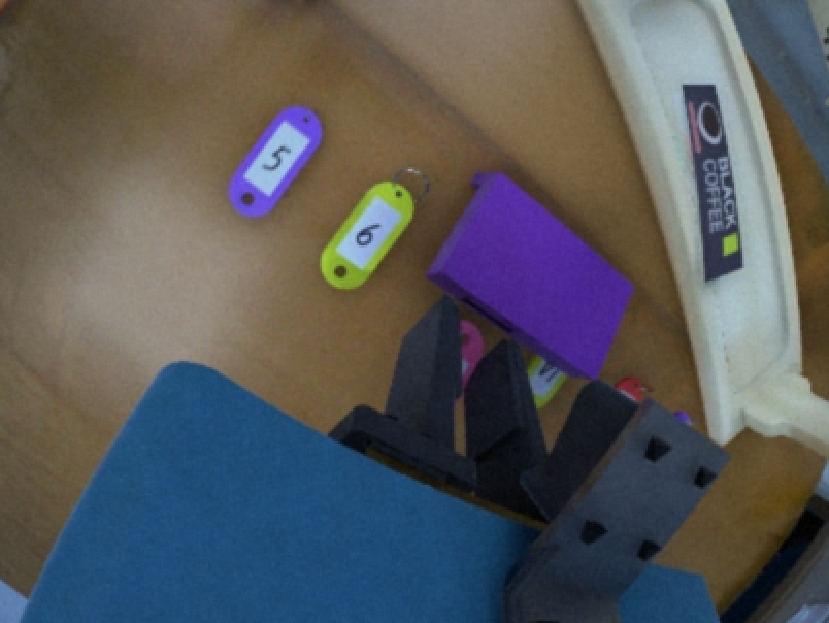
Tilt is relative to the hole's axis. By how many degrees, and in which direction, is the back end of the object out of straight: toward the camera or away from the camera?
4°, away from the camera
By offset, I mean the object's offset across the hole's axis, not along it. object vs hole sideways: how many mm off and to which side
4.0 mm, left
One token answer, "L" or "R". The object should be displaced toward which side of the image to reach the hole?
R
